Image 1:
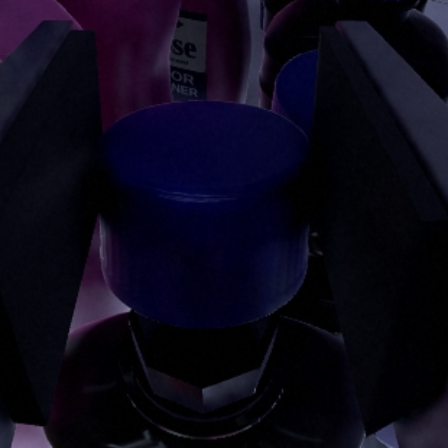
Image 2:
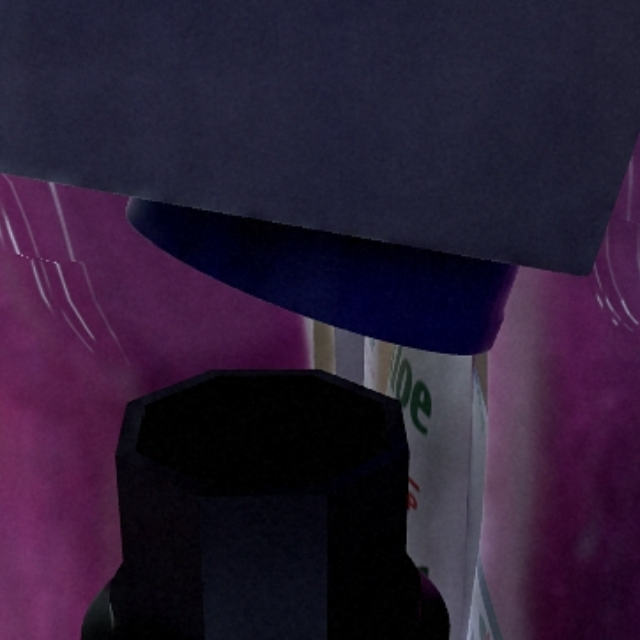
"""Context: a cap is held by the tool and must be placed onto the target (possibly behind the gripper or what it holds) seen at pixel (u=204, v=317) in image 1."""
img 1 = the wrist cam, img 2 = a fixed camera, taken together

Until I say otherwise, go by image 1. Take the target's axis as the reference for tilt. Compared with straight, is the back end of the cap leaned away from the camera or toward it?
Away from the camera
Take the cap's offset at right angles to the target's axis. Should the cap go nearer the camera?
Yes
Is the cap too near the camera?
No
